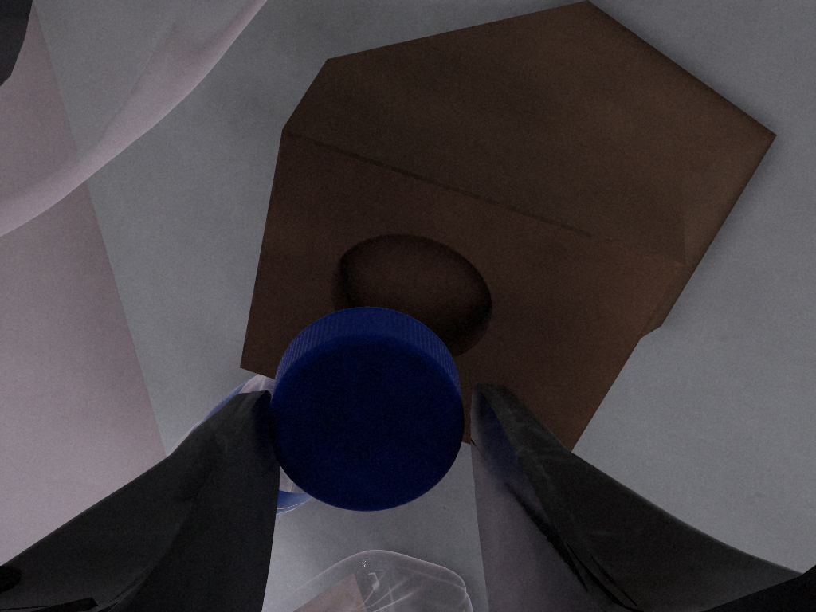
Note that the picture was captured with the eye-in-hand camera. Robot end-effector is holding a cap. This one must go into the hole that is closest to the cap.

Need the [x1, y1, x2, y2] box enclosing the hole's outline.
[330, 234, 492, 362]

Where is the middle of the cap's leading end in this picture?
(367, 393)

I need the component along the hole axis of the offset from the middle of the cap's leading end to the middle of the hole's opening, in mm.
34.3 mm

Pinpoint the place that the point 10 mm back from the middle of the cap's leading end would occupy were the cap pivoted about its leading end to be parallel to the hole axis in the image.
(352, 438)

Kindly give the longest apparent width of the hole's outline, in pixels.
165 px

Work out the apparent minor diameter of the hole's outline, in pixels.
124 px

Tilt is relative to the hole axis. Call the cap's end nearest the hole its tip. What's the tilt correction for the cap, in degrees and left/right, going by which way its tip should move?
7° right

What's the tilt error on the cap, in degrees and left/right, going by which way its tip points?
7° left

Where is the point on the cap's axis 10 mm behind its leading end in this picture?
(366, 421)

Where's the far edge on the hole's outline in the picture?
(391, 357)

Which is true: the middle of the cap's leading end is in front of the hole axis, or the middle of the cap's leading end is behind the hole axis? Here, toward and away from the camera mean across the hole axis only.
In front

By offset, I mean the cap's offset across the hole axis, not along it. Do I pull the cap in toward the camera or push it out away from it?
Push it out away from the camera, 8.2 mm.

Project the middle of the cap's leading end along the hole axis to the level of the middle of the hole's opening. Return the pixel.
(409, 268)

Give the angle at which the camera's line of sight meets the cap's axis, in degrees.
25°

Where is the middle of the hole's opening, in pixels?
(410, 301)

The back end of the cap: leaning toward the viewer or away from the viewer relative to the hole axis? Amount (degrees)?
Toward, 24°

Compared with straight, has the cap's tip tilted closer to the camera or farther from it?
Farther from the camera.
